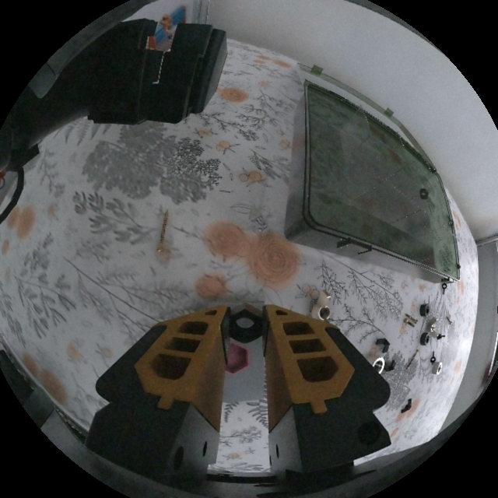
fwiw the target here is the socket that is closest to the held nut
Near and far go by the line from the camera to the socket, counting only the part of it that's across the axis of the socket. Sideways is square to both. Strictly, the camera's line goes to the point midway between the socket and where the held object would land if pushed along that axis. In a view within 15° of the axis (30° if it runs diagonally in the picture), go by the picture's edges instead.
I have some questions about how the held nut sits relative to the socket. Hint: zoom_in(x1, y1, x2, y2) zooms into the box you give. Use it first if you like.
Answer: zoom_in(160, 200, 380, 420)
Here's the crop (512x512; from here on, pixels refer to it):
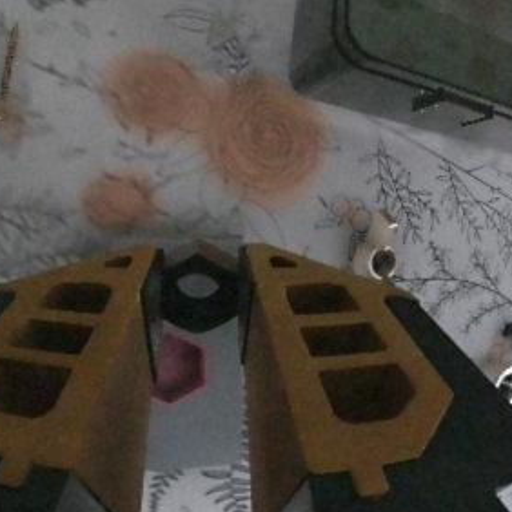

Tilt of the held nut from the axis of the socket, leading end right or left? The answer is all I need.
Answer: Right

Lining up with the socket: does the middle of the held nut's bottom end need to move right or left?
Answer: Left

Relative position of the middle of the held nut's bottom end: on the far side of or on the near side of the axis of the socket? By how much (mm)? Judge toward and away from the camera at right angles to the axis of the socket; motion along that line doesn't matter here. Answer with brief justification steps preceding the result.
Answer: Leading end at (198, 276), socket at (169, 369)
Gap along the axis ≈ 33.4 mm
Pushed straight in, it lands at (177, 261)
Its miss has a component of 91.6 px to the near side
Scale that way ≈ 3.11 px/mm
Offset = 91.6 / 3.11 = 29.5 mm
=> 29.5 mm to the near side

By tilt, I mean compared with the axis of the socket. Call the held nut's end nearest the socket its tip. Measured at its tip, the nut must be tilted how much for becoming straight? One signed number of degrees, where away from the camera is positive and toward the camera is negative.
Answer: +10°
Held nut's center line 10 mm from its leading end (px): (197, 296)
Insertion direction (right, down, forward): [-0.20, 0.22, 0.95]
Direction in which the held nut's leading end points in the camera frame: [0.01, -0.08, 1.00]
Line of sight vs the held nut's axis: 25 degrees
